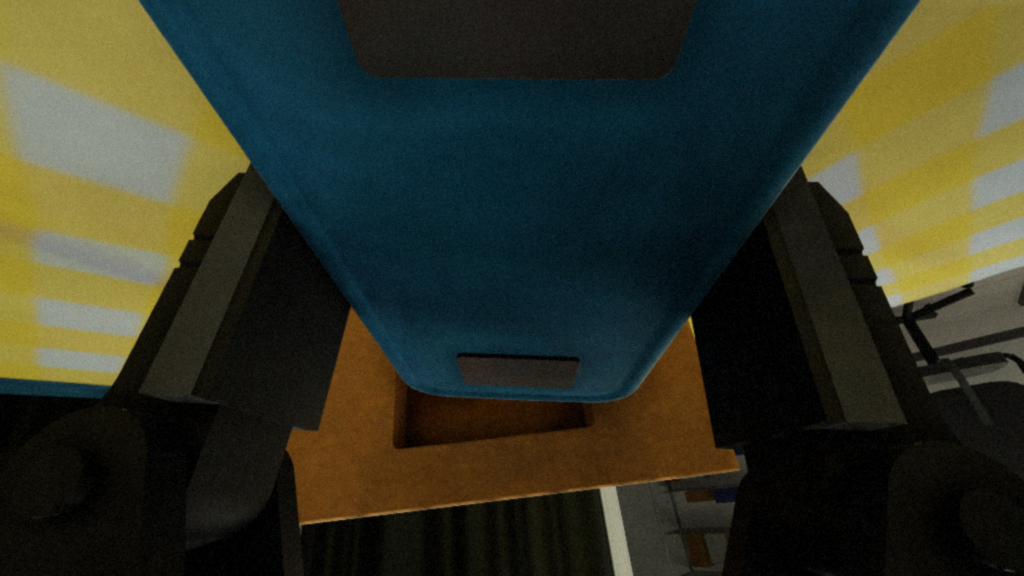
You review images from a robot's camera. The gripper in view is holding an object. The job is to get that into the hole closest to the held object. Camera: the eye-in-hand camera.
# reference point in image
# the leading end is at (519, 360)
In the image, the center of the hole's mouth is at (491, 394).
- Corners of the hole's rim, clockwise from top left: (395, 364), (579, 345), (595, 426), (392, 450)
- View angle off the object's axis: 23 degrees
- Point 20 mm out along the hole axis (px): (486, 375)
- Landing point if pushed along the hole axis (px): (519, 374)
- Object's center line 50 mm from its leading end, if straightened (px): (521, 260)

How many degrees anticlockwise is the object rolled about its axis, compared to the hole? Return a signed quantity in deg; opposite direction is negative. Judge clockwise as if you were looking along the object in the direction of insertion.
-9

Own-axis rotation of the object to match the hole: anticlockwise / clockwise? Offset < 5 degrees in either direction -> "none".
Anticlockwise

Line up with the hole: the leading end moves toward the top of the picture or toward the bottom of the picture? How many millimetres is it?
Down, 6 mm

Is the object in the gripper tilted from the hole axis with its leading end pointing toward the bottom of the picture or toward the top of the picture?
Down

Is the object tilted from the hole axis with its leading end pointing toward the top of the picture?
No
